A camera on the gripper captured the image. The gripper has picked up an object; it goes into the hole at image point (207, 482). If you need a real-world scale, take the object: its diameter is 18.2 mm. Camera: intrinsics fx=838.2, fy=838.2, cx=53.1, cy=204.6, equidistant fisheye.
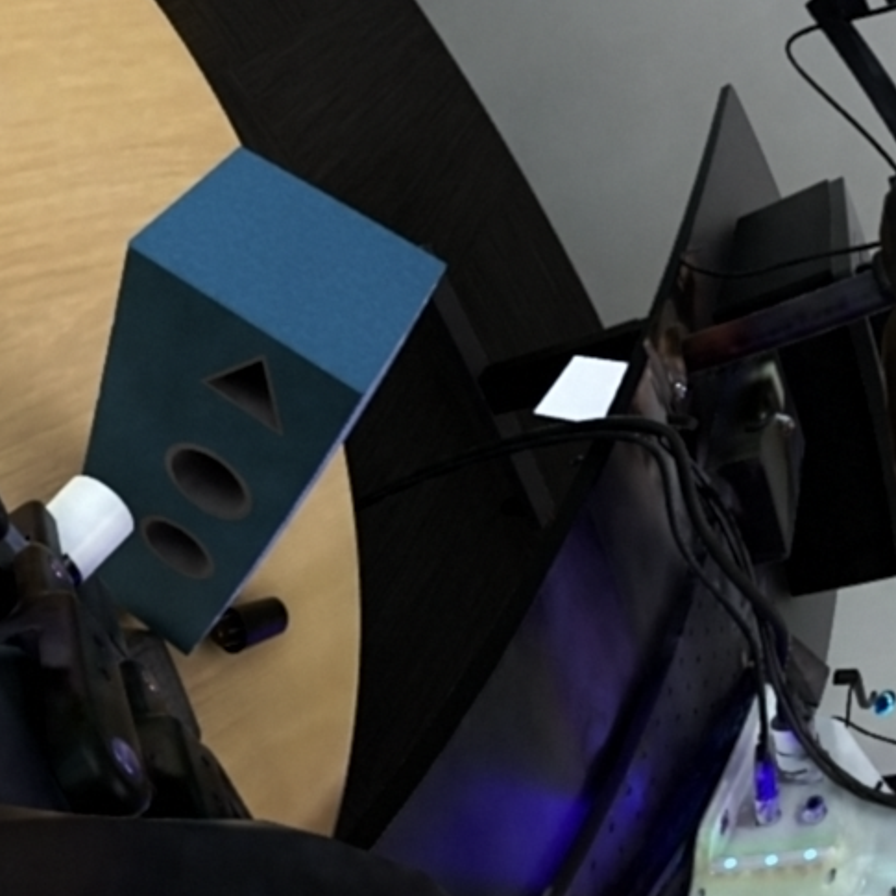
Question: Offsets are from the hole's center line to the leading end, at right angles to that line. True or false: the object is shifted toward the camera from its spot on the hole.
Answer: False
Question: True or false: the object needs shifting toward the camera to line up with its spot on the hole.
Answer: True
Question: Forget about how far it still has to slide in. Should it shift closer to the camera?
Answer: Yes
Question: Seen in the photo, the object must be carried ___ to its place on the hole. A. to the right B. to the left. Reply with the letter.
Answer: A
